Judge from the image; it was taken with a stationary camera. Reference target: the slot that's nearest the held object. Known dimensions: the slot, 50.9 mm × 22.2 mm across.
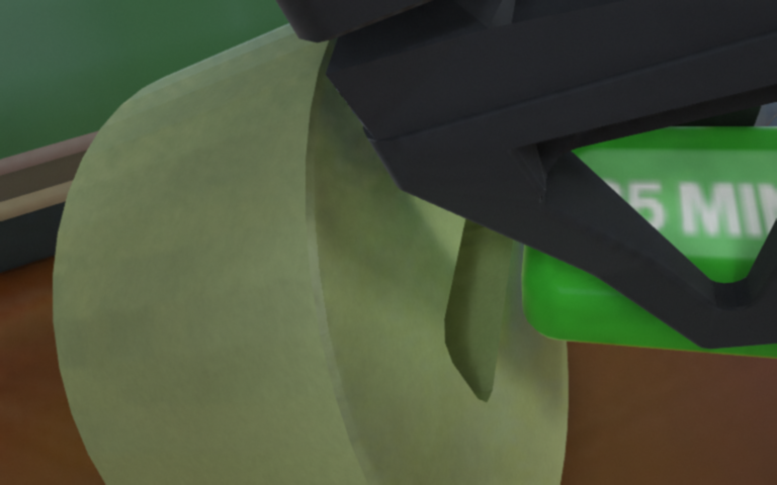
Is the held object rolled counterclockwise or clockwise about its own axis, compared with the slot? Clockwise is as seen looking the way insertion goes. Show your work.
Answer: Across its leading end, its midline runs from (520, 307) to (533, 158)
Matched to the slot, that would run from (520, 301) to (533, 165)
So it's rolled about 6° counterclockwise
Final answer: Counterclockwise
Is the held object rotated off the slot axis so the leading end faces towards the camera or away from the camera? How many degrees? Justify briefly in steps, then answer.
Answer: If it were straight, the held object would be seen about 74° from end-on
It's seen about 87° from end-on
Its rear end leans 87 - 74 = 13° away from the camera, so its leading end points towards the camera
Final answer: Towards, 13°
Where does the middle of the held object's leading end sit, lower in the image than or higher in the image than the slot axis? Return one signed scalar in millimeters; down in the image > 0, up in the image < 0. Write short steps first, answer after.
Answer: Leading end at (527, 226), slot at (484, 271)
Gap along the axis ≈ 4.9 mm
Pushed straight in, it lands at (506, 230)
Its miss has a component of 36.7 px up in the image
Scale that way ≈ 4.71 px/mm
Offset = 36.7 / 4.71 = 7.8 mm
Final answer: -7.8
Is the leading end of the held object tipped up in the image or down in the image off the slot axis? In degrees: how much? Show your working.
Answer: Leading end at (527, 226)
30 mm back along its center line: (673, 232)
If it were straight, that would be at (672, 198)
The difference has a component of 33.5 px down in the image
At about 4.9 px/mm, that's 33.5 / 4.9 = 6.8 mm
Its rear end leans asin(6.8 / 30) = 13° that way, so its leading end points up in the image
Final answer: Up, 13°
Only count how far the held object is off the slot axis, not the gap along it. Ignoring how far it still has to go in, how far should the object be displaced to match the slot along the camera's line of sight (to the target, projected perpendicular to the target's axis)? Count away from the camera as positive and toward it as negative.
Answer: -18.3 mm
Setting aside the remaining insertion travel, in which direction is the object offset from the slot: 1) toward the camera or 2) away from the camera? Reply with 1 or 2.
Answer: 2
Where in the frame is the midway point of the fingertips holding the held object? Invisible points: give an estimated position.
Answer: (723, 238)
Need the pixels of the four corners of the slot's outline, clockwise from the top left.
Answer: (479, 150), (515, 221), (489, 414), (439, 344)
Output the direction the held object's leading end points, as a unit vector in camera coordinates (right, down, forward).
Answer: [-0.97, -0.05, 0.26]
